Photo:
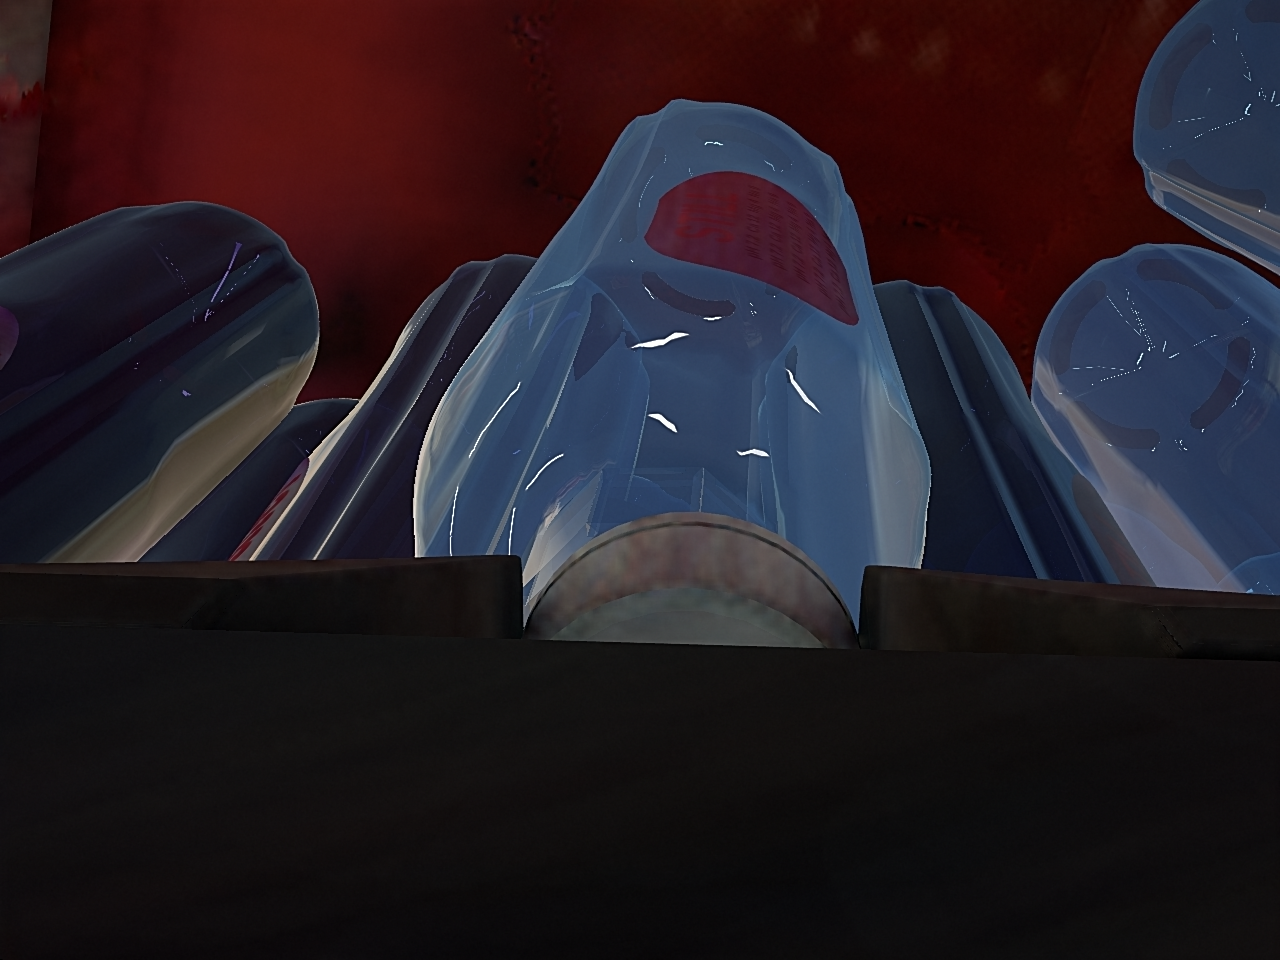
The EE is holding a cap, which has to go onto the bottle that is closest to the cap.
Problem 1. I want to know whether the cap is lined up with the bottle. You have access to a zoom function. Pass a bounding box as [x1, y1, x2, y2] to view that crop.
[310, 400, 870, 960]
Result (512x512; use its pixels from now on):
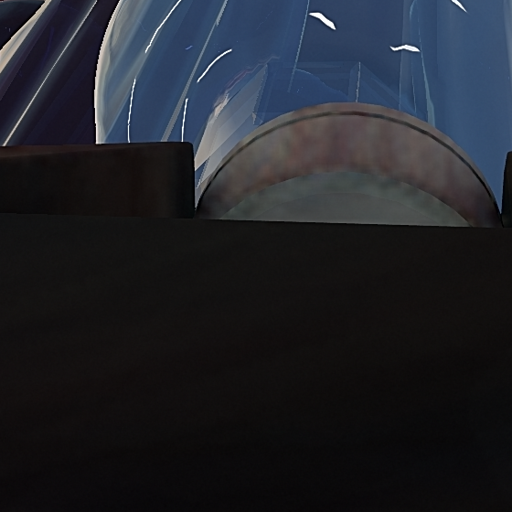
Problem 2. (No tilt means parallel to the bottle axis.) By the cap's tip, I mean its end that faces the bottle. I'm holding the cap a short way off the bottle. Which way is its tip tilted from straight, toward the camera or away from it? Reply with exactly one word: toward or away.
away
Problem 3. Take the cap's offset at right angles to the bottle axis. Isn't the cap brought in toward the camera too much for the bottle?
No
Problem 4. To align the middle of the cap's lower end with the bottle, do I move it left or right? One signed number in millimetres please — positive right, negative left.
-4.3
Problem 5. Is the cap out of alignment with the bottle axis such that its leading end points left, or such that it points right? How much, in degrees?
Left, 1 deg
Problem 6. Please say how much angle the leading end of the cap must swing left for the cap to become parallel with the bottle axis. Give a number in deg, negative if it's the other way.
-1
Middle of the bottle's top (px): (308, 224)
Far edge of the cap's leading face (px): (329, 391)
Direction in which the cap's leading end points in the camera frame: [0.05, -0.26, 0.96]
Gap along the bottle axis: 2.4 mm
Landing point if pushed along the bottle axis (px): (348, 240)
